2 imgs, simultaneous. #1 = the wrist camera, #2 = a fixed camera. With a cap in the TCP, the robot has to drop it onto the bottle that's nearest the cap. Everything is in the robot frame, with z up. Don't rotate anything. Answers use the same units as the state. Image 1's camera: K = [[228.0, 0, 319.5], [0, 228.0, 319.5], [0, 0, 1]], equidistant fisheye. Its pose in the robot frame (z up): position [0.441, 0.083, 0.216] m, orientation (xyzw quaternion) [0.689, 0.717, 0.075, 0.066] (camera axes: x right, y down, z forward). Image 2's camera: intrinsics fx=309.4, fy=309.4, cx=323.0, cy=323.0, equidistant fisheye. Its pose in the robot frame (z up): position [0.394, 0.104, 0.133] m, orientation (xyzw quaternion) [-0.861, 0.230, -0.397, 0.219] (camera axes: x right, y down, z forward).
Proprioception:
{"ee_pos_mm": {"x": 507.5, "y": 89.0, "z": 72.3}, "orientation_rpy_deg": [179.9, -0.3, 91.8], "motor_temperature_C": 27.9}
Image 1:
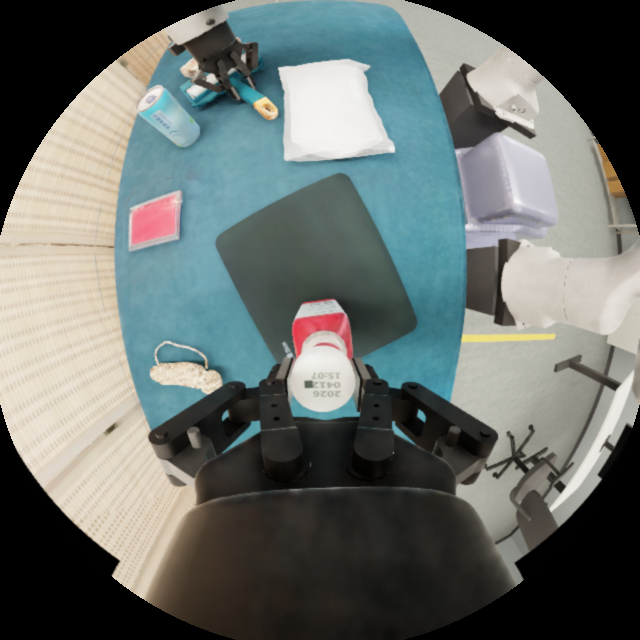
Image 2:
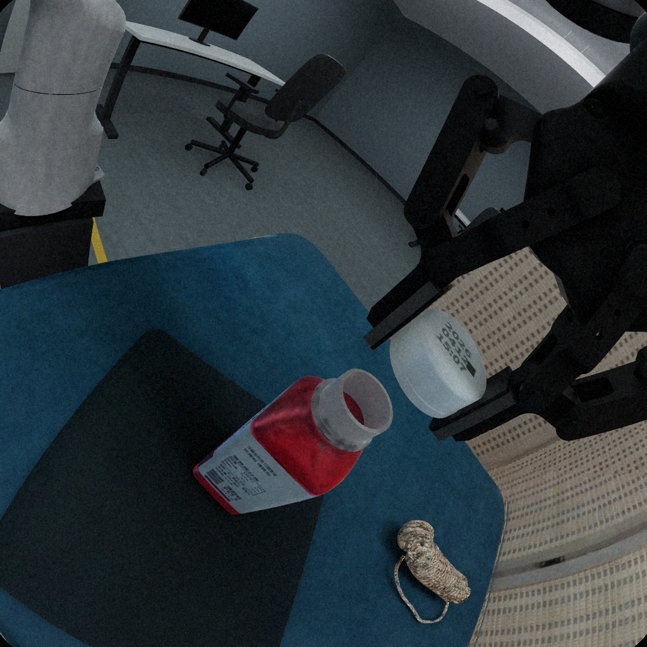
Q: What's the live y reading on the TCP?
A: 89.0 mm
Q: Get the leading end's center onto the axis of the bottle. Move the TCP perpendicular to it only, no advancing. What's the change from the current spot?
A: {"x": 2.8, "y": 2.7, "z": 0.0}
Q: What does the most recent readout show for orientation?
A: [179.9, -0.3, 91.8]
